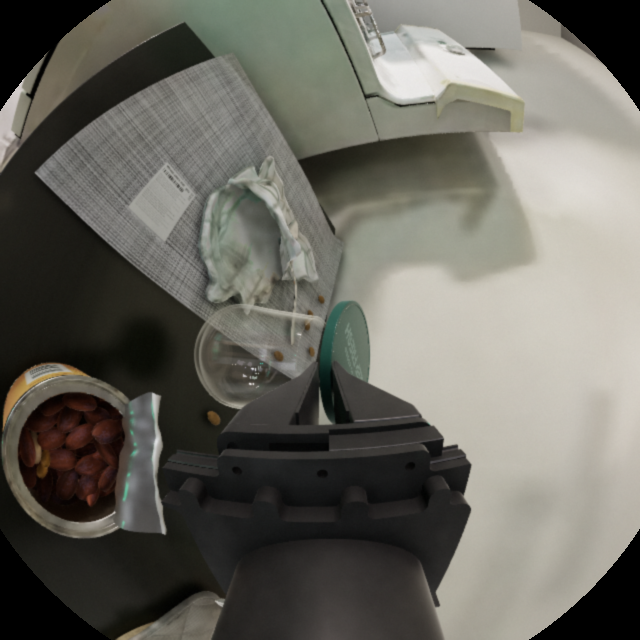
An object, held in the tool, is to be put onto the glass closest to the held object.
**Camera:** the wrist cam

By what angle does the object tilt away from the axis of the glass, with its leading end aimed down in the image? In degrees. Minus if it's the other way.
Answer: -0.8
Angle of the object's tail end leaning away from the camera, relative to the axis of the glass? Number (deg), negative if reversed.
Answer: -1.1
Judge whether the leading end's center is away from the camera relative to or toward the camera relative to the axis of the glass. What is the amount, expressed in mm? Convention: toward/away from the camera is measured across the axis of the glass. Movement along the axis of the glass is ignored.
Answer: Toward, 5.9 mm
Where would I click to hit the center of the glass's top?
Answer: (317, 362)
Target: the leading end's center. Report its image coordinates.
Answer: (345, 363)
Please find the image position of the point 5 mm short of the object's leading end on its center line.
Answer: (352, 363)
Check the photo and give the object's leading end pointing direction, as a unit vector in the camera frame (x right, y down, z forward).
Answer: [-0.91, 0.01, 0.42]
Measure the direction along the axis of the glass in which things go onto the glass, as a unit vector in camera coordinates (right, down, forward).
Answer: [-0.91, 0.02, 0.41]
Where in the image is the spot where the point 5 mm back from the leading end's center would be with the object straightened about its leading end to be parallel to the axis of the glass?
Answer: (352, 363)
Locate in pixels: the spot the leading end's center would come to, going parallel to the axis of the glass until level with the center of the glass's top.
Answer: (314, 362)
